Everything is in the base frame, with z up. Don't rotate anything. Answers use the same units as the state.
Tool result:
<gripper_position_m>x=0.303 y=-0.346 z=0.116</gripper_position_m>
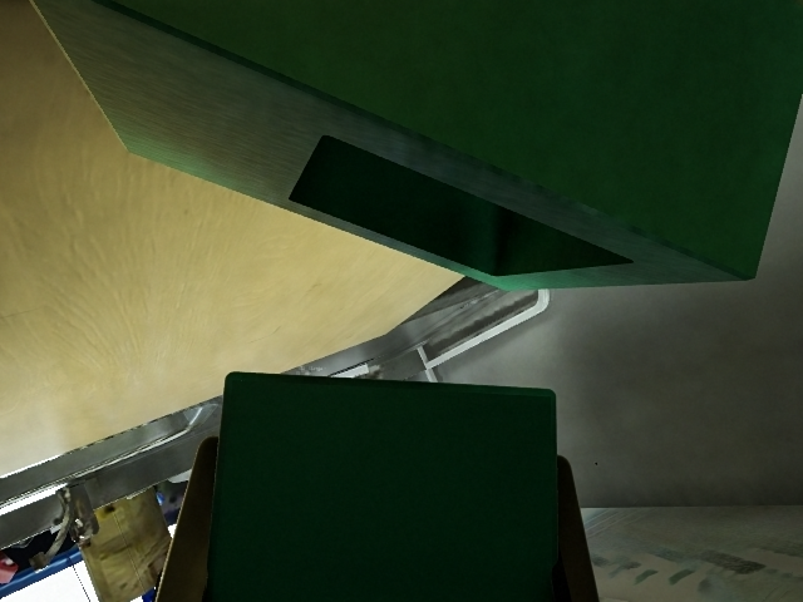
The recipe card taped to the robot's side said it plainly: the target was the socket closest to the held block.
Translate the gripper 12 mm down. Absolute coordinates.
x=0.303 y=-0.346 z=0.104
